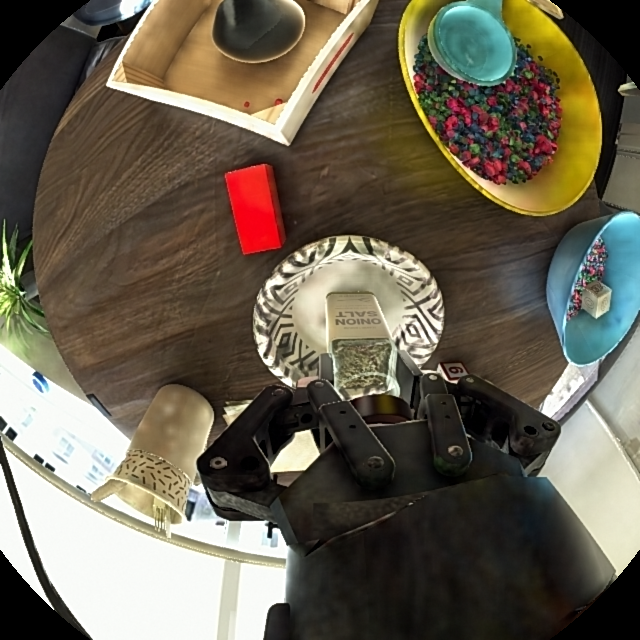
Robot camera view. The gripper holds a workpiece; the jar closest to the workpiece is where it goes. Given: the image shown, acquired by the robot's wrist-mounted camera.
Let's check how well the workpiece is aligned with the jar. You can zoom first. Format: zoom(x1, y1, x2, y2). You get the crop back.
zoom(300, 340, 420, 460)
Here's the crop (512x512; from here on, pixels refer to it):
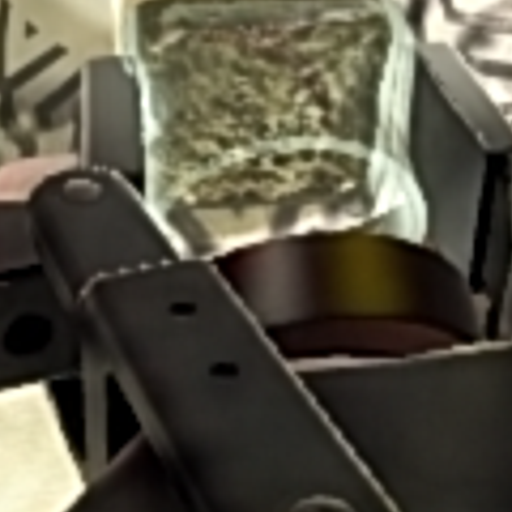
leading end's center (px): x=303, y=341
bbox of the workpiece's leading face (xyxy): [128, 229, 474, 429]
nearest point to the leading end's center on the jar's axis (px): x=300, y=326
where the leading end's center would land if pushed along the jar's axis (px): x=288, y=260
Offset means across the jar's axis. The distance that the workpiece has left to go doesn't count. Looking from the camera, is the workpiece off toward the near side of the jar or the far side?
Far side
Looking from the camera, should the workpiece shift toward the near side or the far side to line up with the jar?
Near side
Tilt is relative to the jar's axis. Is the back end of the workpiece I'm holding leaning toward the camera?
No.
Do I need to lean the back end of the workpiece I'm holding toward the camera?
Yes.
